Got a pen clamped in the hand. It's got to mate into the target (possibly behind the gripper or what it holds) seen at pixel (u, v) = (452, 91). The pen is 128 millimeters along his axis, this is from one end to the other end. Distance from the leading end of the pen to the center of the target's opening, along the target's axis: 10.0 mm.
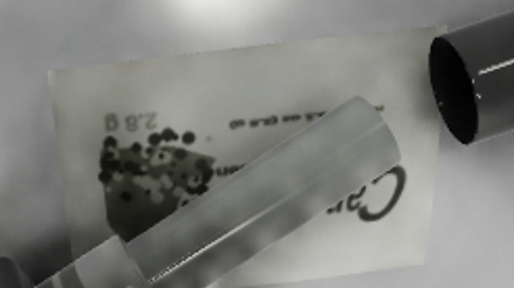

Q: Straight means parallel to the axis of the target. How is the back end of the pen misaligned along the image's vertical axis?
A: Tilted down
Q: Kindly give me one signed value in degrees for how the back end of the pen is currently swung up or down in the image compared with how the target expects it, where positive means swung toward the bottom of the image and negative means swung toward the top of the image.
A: +14°
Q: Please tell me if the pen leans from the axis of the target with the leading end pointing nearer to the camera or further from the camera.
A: further
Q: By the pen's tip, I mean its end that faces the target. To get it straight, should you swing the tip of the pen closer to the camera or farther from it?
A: closer
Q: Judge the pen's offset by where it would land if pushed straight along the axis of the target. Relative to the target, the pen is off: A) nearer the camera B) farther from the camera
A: B
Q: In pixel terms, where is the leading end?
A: (375, 130)
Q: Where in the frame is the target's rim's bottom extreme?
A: (467, 143)
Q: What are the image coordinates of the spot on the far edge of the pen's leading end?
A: (364, 134)
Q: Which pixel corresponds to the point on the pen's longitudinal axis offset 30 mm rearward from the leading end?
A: (183, 253)
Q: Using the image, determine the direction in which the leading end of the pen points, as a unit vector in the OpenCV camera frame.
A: [0.84, -0.54, -0.07]
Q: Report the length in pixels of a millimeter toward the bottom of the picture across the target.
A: 7.9
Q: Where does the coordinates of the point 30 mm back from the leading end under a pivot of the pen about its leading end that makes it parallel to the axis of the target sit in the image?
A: (160, 202)
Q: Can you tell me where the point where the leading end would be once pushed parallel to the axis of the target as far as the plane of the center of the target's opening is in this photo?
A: (450, 104)
